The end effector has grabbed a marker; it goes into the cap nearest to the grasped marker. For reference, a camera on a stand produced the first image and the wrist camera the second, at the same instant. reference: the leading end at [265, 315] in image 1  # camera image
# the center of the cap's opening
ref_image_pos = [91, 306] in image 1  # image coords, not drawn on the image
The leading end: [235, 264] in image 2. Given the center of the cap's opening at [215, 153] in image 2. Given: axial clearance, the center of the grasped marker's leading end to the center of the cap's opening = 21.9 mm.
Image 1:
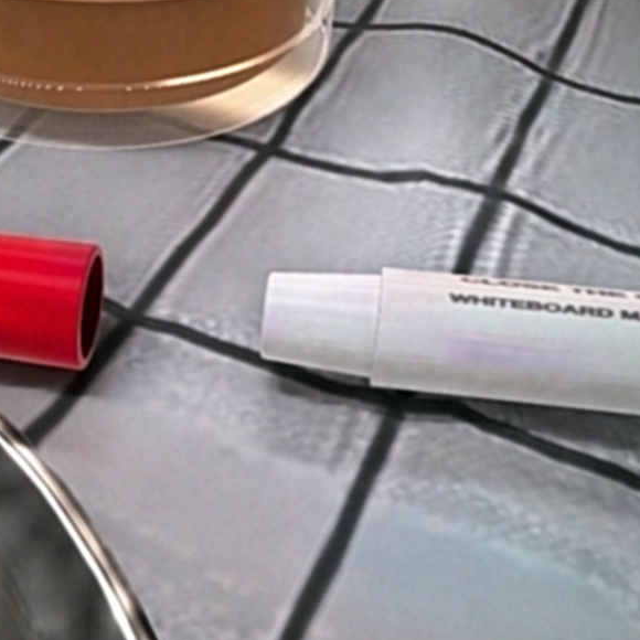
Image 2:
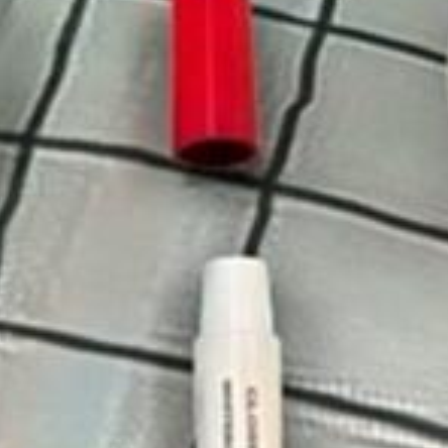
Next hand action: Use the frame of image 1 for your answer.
Swing the marker's tail end 2° away from the camera, pivoting on its leading end. Shift the marker 1.8 mm down in the image and 2.1 mm towards the camera. Then guide it straight in.
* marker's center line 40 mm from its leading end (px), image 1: [586, 347]
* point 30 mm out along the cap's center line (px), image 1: [327, 337]
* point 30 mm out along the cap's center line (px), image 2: [221, 308]
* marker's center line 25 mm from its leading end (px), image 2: [238, 401]
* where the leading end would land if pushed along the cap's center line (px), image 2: [231, 153]
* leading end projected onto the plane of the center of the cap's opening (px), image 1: [96, 293]
